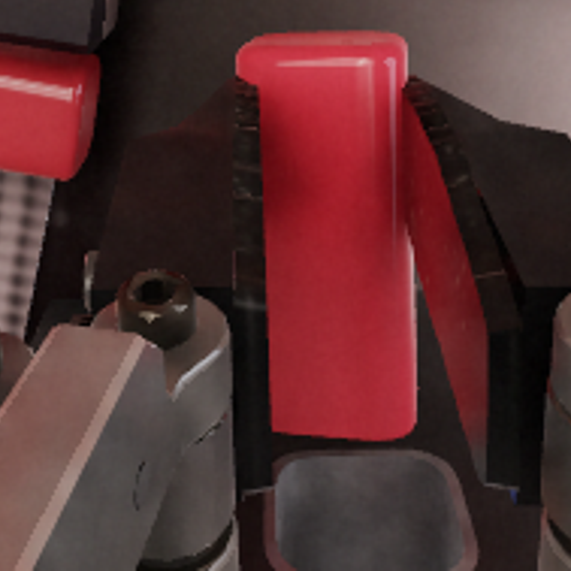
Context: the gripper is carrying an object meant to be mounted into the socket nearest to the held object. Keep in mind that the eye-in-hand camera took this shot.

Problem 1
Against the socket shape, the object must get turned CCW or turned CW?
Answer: CCW

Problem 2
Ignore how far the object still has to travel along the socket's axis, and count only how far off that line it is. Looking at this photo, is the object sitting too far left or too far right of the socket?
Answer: It's sitting too far left.

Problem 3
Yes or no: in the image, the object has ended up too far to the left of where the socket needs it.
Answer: Yes

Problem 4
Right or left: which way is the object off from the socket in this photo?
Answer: It's off to the left.

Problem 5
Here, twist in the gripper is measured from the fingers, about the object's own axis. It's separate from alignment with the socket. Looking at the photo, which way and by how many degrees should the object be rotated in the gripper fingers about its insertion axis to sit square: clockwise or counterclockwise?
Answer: counterclockwise, 10°

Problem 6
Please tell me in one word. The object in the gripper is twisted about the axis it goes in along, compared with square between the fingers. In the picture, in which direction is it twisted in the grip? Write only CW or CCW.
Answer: CW

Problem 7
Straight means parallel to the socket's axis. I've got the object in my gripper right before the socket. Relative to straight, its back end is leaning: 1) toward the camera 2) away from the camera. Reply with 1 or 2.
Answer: 2

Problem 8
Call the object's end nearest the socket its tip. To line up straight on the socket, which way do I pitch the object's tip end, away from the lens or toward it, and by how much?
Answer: Away from the lens, 6°
